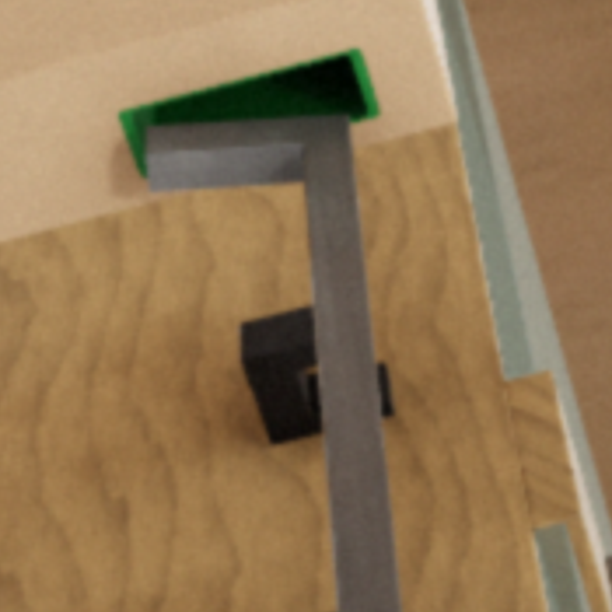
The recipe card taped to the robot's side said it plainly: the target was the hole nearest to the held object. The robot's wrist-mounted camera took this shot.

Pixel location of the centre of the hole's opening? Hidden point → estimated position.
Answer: (249,114)
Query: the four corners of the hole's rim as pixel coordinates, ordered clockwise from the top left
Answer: (129,112), (349,53), (369,115), (151,173)
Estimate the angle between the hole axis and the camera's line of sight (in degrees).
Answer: 31°
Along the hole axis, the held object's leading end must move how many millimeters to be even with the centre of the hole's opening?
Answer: 2 mm
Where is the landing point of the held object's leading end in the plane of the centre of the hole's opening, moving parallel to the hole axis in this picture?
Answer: (248,130)
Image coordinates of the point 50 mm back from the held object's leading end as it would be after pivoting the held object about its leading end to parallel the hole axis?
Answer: (264,447)
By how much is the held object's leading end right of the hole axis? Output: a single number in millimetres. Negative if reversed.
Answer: 0
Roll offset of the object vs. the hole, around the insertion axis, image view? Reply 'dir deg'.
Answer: cw 13
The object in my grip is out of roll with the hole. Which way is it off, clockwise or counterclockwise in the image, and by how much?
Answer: Clockwise, by 13°.
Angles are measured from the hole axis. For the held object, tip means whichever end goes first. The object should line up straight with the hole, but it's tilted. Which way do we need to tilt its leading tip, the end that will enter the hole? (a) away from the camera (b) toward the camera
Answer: a
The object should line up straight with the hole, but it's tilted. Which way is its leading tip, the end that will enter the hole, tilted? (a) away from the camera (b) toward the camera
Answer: b
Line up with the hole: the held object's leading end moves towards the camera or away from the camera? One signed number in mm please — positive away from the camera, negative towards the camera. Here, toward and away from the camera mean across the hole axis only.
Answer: -2
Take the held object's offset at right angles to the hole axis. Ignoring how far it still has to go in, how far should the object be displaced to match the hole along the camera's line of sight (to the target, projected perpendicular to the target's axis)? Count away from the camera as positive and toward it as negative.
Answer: -2 mm
